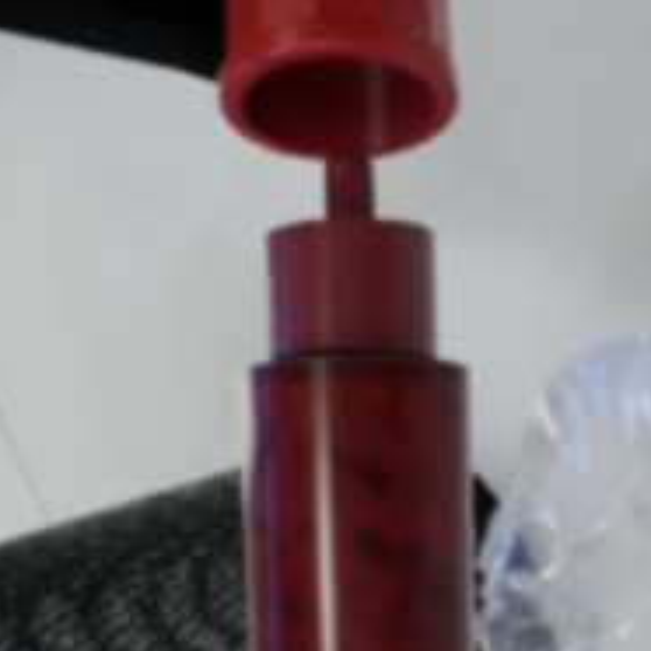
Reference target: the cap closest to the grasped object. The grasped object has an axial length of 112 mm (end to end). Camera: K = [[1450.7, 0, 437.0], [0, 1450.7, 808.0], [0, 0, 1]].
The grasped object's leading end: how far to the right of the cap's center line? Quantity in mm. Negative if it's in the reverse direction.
0.4
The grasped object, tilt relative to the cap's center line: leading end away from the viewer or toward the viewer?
toward
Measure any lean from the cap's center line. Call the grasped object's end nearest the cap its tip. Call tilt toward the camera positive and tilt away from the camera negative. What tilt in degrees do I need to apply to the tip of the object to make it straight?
-10°
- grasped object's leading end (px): x=348, y=146
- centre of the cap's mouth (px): x=339, y=108
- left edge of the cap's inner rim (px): x=241, y=109
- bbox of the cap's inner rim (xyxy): [241, 56, 436, 152]
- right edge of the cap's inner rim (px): x=437, y=106
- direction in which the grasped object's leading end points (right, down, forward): [-0.02, -0.99, -0.17]
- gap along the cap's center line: 2.3 mm
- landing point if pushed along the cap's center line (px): x=347, y=108
